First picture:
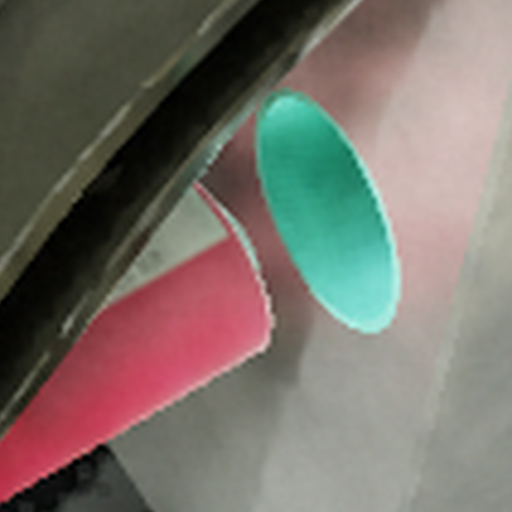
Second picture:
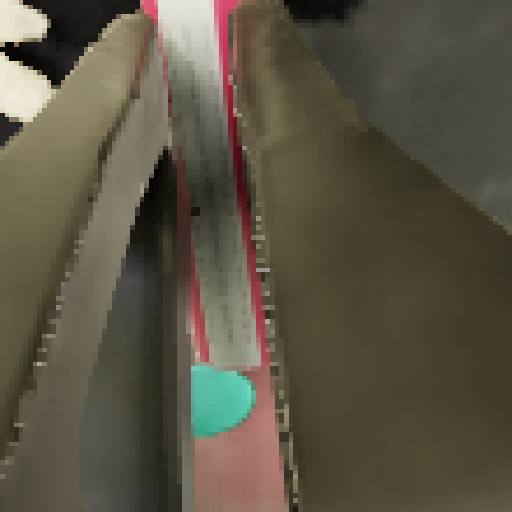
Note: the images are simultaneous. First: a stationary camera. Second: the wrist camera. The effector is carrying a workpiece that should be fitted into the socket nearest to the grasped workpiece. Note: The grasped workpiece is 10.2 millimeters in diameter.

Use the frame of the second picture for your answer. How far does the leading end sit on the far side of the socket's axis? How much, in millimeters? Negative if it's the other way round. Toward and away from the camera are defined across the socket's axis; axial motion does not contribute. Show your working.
The second picture: leading end at (244, 358), socket at (202, 400)
The first picture: leading end at (235, 237), socket at (325, 210)
Let g be the gap along the axis, d the offset away from the second picture's camera, and s the offset to the right in the second picture
s ≈ 5.2 mm
In the second picture it looks 3.8 mm out along the axis: 0.74 g + 0.68 d - 0.02 s = 3.8
In the first picture it looks -0.4 mm across the axis (down is positive): 0.77 d - 0.64 s = -0.4
Solving: g = 1.8 mm, d = 3.8 mm
=> 3.8

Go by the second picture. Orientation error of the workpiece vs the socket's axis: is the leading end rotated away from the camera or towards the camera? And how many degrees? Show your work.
If it were straight, the workpiece would be seen about 49° from end-on
It's seen about 59° from end-on
Its tail end leans 59 - 49 = 10° away from the camera, so its leading end points towards the camera
=> towards, 10°

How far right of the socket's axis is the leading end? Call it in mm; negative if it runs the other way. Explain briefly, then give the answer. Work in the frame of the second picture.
Leading end at (244, 358), socket at (202, 400)
Gap along the axis ≈ 1.8 mm
Pushed straight in, it lands at (245, 370)
Its miss has a component of 48.0 px right
Scale that way ≈ 9.19 px/mm
Offset = 48.0 / 9.19 = 5.2 mm
=> 5.2
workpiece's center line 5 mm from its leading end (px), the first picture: (145, 290)
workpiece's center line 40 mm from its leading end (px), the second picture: (194, 7)
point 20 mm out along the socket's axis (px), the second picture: (176, 253)
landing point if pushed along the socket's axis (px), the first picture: (269, 223)
